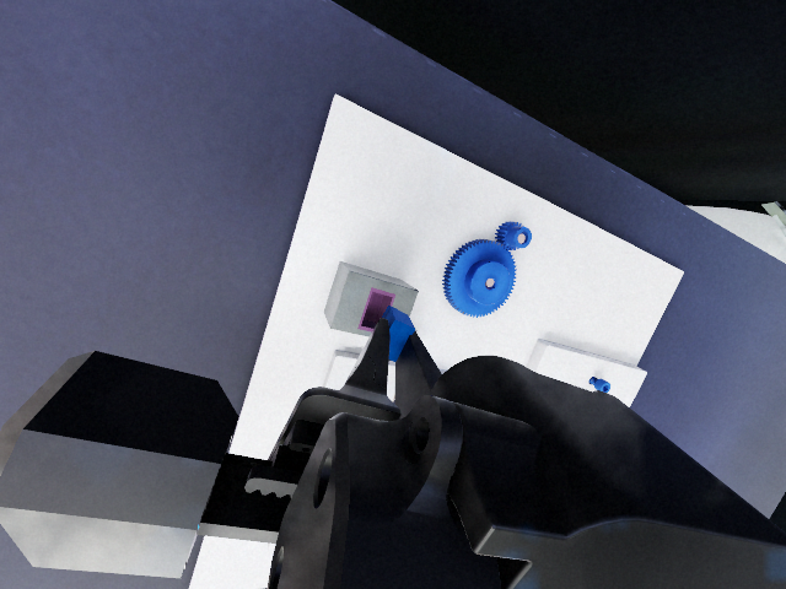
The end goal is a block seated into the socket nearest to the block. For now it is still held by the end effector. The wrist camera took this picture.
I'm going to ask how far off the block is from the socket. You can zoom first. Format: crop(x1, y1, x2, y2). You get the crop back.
crop(320, 240, 450, 370)
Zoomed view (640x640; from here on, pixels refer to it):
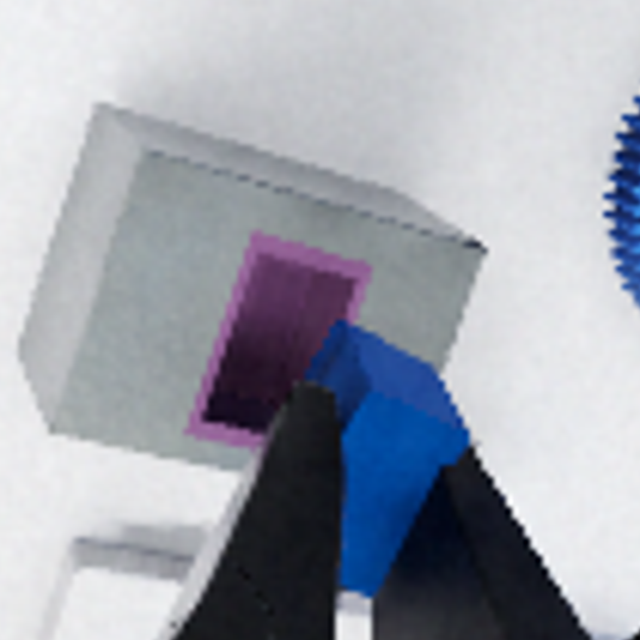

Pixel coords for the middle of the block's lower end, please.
[332, 390]

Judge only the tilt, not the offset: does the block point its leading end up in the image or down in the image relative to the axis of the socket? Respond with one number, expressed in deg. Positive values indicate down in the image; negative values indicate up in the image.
-4

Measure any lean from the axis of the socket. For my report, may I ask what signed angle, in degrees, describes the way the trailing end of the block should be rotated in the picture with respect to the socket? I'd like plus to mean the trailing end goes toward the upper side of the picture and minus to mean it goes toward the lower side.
+4°

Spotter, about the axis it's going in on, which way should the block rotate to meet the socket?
Counterclockwise

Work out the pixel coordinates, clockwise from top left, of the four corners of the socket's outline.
[258, 251], [360, 279], [301, 443], [199, 420]

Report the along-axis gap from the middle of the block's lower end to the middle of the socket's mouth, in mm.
20.6

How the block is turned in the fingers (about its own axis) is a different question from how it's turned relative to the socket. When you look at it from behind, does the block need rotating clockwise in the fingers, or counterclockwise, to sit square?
counterclockwise

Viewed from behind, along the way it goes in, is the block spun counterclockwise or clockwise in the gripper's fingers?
clockwise

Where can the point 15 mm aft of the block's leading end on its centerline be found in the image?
[352, 448]

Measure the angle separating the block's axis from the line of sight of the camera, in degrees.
26

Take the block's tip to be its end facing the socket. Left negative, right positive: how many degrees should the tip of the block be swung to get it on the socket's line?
-9°

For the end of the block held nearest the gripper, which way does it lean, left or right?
left

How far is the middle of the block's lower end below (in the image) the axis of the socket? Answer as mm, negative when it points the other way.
-1.9

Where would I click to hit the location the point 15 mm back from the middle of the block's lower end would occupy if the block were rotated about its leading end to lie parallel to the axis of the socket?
[374, 437]

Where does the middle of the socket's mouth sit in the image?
[280, 349]

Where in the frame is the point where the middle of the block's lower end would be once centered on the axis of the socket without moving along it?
[329, 405]

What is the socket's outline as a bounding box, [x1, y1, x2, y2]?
[199, 251, 360, 443]
